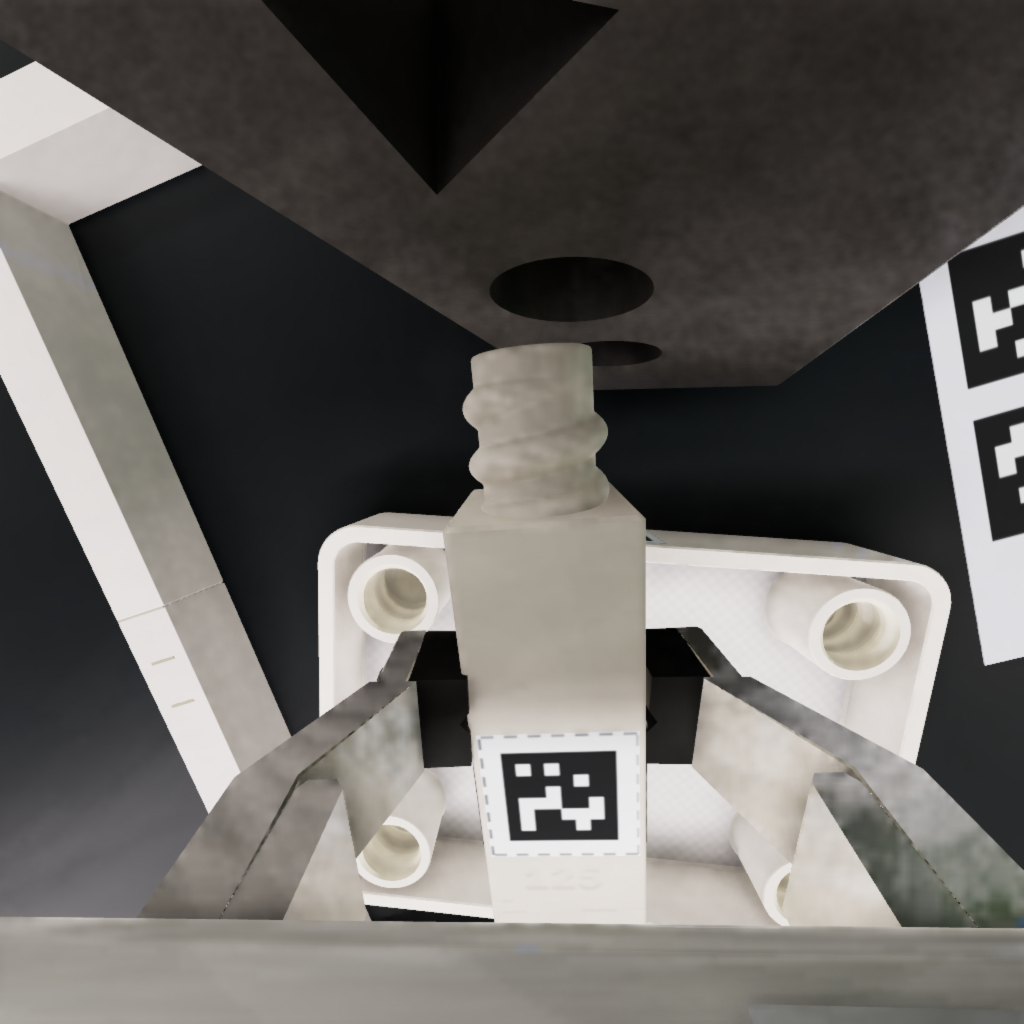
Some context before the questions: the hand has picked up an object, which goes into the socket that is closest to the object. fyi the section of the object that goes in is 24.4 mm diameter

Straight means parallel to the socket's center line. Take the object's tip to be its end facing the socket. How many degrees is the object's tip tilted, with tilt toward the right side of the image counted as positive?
-6°
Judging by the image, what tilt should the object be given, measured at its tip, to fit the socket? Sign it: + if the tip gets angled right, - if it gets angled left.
6°
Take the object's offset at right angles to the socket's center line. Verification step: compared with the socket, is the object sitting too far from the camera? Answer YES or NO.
YES
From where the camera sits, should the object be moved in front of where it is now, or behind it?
in front
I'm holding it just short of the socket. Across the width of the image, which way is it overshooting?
To the left.
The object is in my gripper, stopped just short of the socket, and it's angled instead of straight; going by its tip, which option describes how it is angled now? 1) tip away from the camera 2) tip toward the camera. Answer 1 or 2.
2
